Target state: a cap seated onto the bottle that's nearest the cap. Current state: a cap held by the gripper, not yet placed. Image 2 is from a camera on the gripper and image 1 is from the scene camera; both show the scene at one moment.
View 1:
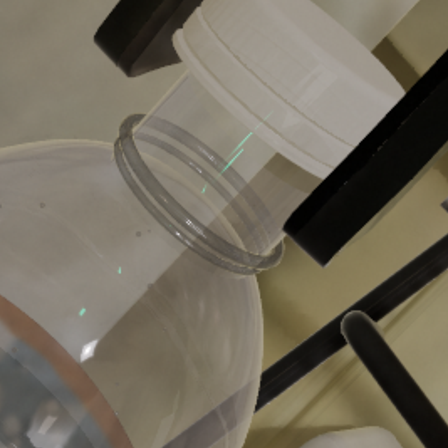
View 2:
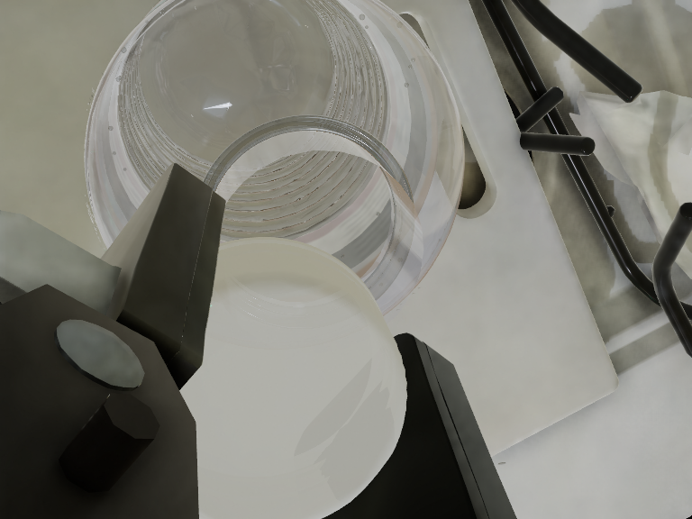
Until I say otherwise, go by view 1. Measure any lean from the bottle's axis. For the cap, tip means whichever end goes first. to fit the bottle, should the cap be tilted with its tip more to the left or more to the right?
left
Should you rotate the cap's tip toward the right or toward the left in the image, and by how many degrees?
Toward the left, 3°
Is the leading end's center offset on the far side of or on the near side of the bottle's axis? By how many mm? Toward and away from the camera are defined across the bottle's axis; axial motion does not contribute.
near side, 12.1 mm
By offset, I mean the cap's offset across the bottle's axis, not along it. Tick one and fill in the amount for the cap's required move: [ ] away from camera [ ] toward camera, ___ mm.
Away from camera, 12.1 mm
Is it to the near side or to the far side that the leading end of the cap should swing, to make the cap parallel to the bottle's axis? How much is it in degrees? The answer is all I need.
far side, 3 deg
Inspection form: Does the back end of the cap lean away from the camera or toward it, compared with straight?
The back end leans 3° away from the camera.
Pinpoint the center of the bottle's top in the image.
(206, 184)
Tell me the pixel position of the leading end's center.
(263, 108)
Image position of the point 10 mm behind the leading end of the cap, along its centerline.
(314, 47)
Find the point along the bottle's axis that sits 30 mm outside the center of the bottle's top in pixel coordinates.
(356, 21)
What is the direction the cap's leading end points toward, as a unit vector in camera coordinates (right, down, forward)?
[-0.63, 0.74, 0.25]
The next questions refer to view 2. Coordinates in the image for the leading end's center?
(261, 362)
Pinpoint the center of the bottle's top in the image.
(305, 230)
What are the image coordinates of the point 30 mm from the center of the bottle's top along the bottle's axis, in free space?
(346, 326)
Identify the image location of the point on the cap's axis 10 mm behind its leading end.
(267, 401)
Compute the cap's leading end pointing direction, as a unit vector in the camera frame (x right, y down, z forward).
[-0.16, -0.27, 0.95]
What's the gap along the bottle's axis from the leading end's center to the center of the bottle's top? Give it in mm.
16.3 mm
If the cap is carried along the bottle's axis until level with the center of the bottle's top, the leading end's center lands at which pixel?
(252, 305)
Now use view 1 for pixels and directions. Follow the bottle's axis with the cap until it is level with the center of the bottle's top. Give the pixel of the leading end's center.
(178, 200)
